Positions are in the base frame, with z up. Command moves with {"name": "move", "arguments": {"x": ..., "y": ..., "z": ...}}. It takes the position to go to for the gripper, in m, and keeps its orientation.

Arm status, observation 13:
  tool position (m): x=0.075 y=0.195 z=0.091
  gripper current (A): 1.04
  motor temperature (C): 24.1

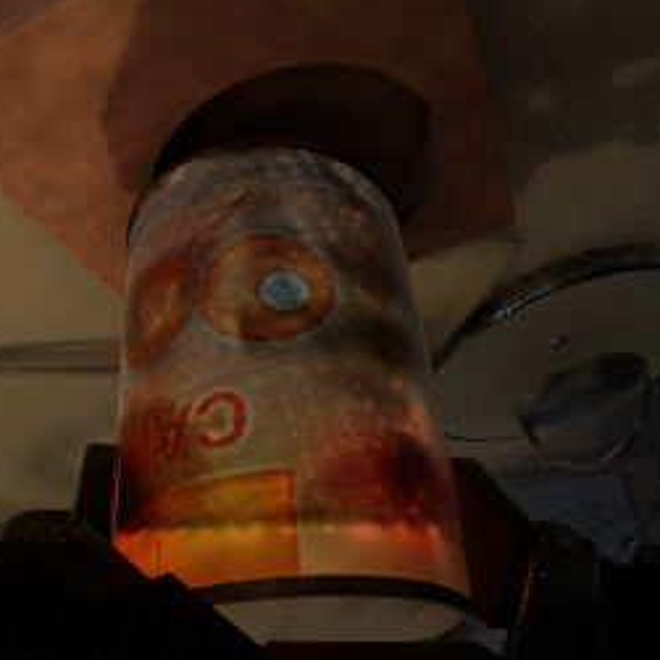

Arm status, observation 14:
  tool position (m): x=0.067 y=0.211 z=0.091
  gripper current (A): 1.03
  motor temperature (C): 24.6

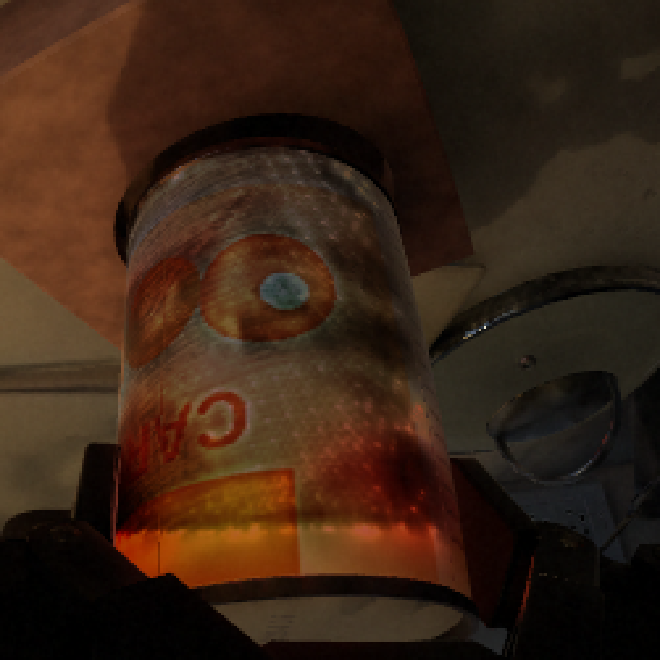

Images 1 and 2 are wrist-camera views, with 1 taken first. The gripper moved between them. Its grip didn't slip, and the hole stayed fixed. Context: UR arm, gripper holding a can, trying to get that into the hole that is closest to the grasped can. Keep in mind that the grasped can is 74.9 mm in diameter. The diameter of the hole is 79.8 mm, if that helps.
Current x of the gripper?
0.067

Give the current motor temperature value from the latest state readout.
24.6 C

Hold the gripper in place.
{"name": "move", "arguments": {"x": 0.067, "y": 0.211, "z": 0.091}}

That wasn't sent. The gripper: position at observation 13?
x=0.075 y=0.195 z=0.091
